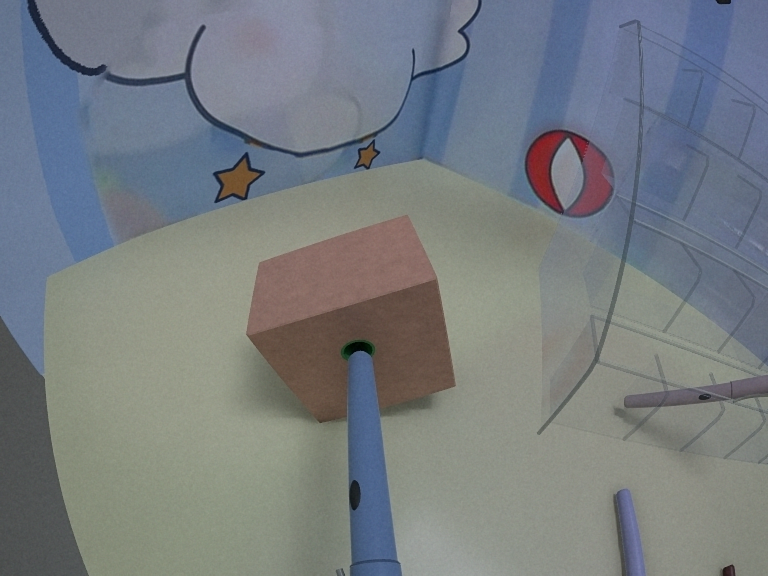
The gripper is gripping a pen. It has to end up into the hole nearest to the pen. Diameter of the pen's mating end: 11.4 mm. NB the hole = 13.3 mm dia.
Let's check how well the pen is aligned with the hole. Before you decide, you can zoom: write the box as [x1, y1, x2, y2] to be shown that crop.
[260, 270, 450, 460]
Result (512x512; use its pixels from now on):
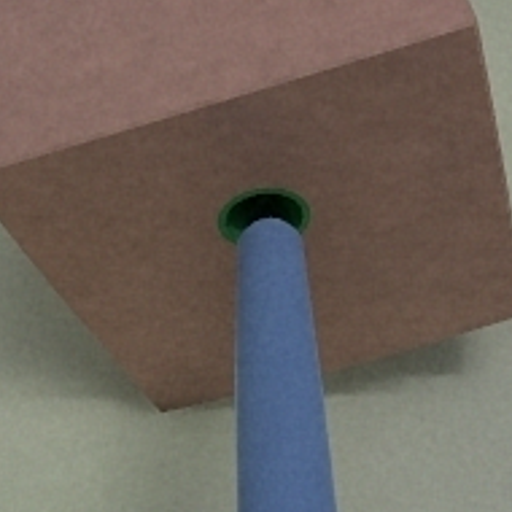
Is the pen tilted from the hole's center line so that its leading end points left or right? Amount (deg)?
right, 4°
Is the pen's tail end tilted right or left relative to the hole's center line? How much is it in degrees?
left, 4°
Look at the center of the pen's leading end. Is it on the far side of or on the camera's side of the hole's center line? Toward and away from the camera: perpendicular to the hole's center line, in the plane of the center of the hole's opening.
camera's side
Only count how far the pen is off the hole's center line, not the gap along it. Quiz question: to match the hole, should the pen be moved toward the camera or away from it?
Away from it
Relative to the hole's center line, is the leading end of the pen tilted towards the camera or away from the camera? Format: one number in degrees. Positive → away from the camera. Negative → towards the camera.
+9
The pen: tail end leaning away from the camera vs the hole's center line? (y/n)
no
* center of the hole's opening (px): (264, 219)
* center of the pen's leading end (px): (269, 236)
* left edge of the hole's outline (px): (225, 225)
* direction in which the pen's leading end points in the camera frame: [-0.09, -0.51, 0.86]
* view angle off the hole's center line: 50°
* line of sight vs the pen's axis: 42°
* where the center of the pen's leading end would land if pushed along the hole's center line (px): (262, 187)
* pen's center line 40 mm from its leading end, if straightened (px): (308, 469)
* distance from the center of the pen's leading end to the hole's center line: 8.2 mm
